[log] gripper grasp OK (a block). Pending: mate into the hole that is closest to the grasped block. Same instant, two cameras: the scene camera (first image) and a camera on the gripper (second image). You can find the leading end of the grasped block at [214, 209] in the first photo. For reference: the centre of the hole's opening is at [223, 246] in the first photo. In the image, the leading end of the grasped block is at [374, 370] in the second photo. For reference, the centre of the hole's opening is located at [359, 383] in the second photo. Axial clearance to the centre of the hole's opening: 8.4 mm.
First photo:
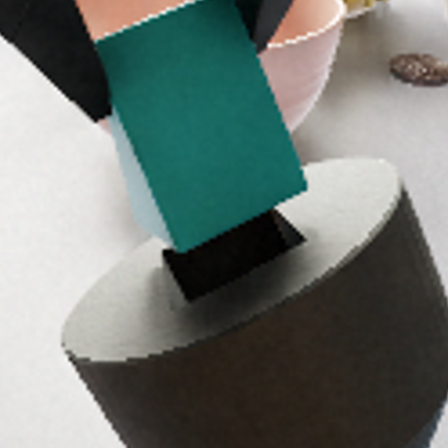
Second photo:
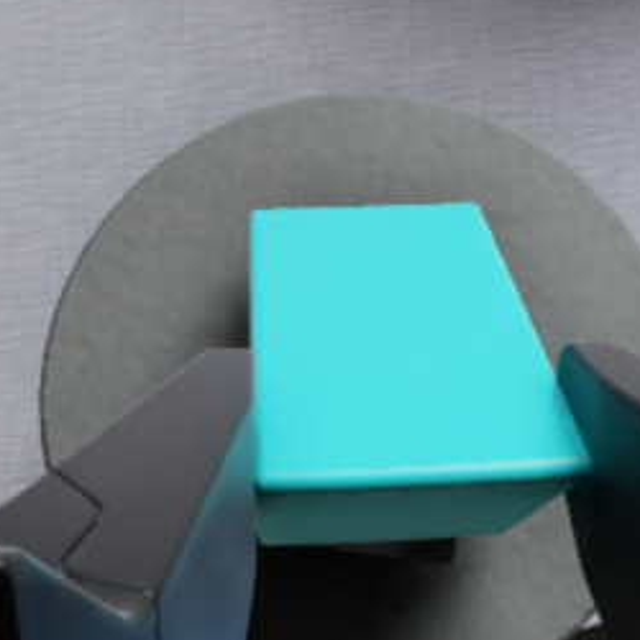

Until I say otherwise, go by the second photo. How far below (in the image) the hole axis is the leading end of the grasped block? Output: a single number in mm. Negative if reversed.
1
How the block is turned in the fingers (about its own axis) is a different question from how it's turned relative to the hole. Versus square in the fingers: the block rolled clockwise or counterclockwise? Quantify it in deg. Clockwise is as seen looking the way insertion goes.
1° counterclockwise
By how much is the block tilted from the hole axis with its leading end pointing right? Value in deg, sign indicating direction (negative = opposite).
-5
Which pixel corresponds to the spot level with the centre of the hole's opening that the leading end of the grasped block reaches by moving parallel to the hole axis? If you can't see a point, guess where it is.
[374, 387]
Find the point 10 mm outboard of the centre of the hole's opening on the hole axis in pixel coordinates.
[357, 362]
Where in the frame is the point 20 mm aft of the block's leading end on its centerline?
[389, 319]
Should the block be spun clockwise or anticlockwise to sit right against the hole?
clockwise
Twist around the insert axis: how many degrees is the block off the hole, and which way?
12°, counterclockwise
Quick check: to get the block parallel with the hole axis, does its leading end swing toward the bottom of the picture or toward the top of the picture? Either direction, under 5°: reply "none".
none
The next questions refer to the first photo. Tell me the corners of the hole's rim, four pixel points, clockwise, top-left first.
[159, 251], [263, 196], [307, 240], [170, 312]
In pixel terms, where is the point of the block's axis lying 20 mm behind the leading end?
[178, 123]
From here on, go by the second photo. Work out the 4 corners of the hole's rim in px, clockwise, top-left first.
[273, 214], [494, 241], [453, 565], [214, 529]
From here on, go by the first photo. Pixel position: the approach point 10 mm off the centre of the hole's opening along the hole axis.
[202, 207]
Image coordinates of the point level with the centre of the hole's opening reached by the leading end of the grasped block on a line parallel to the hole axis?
[231, 243]
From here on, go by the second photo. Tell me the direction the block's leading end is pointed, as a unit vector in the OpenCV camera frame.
[-0.01, 0.46, 0.89]
